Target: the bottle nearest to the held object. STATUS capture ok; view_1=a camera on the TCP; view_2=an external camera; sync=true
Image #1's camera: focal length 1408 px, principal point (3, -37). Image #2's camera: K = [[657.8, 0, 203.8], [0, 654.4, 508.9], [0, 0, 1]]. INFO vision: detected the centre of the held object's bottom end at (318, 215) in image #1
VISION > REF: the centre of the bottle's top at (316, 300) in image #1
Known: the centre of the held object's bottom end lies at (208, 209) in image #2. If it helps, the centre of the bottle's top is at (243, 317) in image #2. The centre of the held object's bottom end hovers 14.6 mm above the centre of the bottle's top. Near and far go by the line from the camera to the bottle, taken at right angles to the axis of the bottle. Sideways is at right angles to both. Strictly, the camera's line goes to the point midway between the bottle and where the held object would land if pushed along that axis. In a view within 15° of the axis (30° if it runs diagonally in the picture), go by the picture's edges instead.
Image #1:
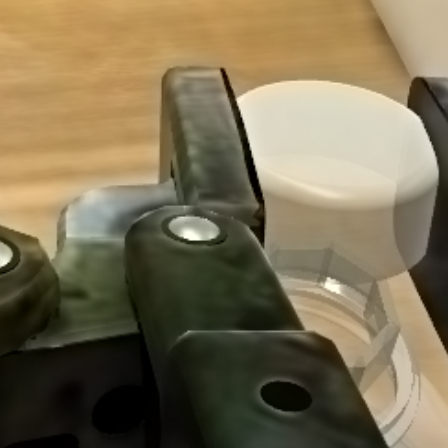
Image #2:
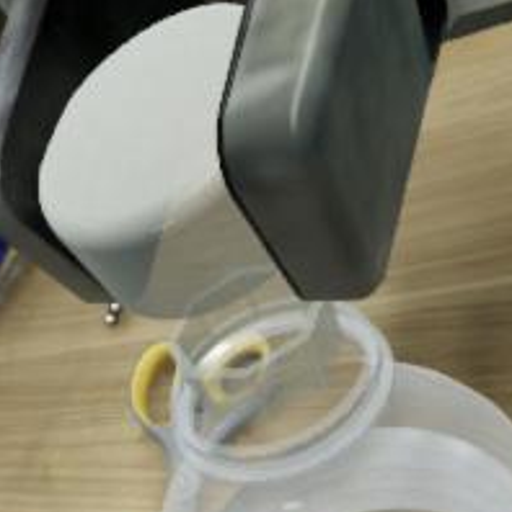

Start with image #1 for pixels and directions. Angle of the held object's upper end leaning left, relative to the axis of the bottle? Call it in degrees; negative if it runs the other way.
5
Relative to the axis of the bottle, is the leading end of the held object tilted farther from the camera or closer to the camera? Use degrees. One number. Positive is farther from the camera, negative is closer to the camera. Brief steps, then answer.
If it were straight, the held object would be seen about 43° from end-on
It's seen about 56° from end-on
Its upper end leans 56 - 43 = 13° farther from the camera, so its leading end points closer to the camera
=> -13
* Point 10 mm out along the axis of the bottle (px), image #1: (330, 247)
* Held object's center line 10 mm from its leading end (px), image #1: (327, 141)
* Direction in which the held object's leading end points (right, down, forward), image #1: [-0.01, 0.90, 0.43]
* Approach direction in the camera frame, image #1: [-0.02, 0.78, 0.63]
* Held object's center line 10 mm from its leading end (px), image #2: (155, 126)
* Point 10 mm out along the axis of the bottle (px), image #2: (210, 246)
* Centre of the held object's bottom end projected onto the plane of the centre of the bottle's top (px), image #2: (256, 321)
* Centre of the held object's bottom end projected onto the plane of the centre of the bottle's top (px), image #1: (298, 295)
